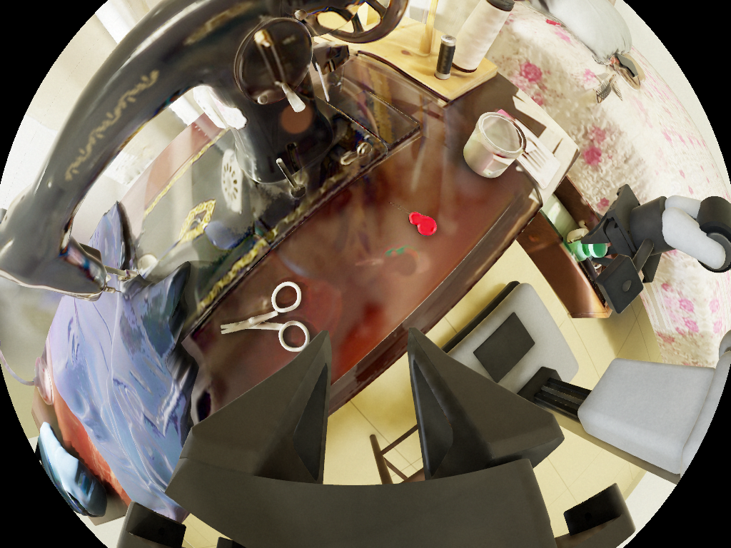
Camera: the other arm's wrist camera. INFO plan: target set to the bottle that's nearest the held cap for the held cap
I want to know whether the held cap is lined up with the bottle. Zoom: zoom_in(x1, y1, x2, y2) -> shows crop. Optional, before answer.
zoom_in(530, 200, 630, 300)
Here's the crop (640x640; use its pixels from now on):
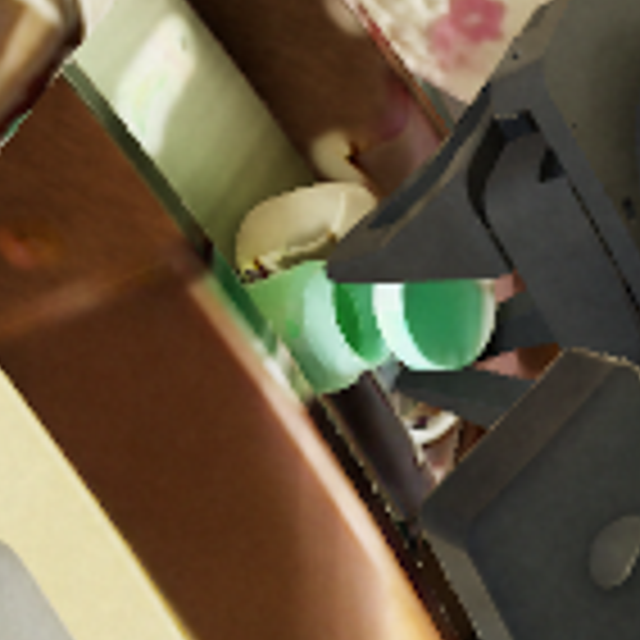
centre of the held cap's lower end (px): (421, 300)
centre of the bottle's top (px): (365, 312)
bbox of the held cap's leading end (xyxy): [373, 231, 468, 369]
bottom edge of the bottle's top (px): (380, 366)
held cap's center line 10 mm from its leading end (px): (447, 298)
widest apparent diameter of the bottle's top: 113 px
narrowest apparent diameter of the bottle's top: 63 px
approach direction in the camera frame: [0.01, 0.14, 0.99]
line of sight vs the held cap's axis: 38 deg
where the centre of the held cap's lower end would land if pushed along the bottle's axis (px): (369, 318)
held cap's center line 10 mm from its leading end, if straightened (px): (453, 289)

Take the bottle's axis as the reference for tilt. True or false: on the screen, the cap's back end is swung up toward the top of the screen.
False

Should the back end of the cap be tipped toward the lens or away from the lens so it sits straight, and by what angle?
Away from the lens, 15°

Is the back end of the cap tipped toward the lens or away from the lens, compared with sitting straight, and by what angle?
Toward the lens, 15°
